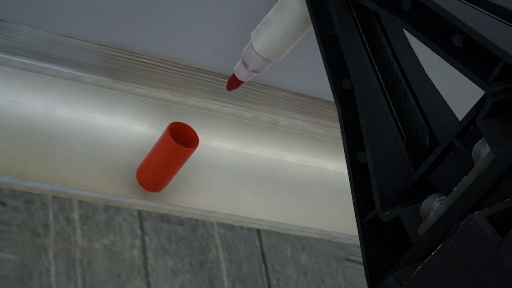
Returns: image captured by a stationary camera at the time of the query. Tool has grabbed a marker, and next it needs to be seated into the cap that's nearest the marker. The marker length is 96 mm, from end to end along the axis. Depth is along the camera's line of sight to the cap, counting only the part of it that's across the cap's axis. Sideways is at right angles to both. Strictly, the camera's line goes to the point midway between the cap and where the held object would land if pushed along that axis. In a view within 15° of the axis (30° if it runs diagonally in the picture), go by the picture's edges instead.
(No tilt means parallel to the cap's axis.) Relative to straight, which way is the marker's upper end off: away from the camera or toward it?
Its upper end is off toward the camera.

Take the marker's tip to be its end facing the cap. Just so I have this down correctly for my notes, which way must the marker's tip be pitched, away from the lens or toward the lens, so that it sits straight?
Toward

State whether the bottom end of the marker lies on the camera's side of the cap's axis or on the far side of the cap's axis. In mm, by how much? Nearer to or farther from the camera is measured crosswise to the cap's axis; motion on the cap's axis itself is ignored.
far side, 3.2 mm

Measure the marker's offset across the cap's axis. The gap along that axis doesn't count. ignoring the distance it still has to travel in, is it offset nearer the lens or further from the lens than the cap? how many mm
further from the lens, 3.2 mm

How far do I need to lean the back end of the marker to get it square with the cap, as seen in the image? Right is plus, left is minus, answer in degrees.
-3°

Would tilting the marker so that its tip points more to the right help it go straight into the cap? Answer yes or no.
yes

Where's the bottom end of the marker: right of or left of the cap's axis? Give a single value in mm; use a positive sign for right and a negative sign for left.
2.0
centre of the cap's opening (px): (183, 135)
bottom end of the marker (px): (228, 89)
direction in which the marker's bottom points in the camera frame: [-0.53, 0.55, 0.64]
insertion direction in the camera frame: [-0.51, 0.59, 0.62]
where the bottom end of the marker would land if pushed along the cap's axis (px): (193, 133)
